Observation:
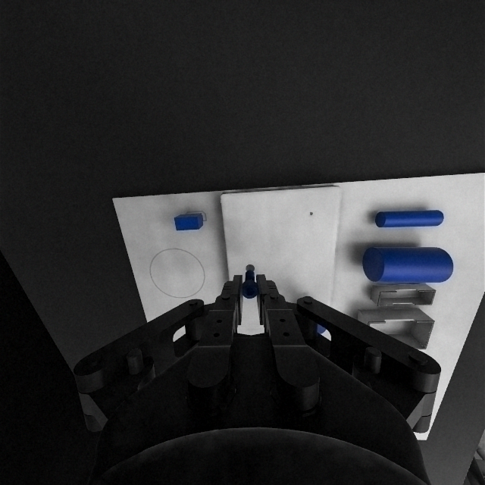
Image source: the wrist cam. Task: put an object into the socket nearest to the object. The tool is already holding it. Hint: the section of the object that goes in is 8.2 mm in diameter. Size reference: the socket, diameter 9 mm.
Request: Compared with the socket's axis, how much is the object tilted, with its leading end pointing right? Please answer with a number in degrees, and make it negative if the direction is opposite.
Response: 0
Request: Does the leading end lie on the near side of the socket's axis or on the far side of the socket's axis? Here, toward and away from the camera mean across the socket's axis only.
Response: Near side
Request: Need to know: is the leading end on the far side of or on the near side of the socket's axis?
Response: Near side
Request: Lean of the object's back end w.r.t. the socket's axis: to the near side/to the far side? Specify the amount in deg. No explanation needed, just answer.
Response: Far side, 2 deg
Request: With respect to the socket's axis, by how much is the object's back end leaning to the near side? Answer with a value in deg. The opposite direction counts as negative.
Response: -2
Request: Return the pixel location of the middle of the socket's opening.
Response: (250, 268)
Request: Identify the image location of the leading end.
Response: (249, 273)
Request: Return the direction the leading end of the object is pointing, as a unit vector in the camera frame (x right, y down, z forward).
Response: [0.05, -0.36, 0.93]
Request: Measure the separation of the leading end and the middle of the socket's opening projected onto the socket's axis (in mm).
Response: 19.2 mm
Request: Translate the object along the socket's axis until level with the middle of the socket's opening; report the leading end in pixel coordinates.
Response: (250, 264)
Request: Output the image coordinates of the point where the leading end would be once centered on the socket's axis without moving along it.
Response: (249, 278)
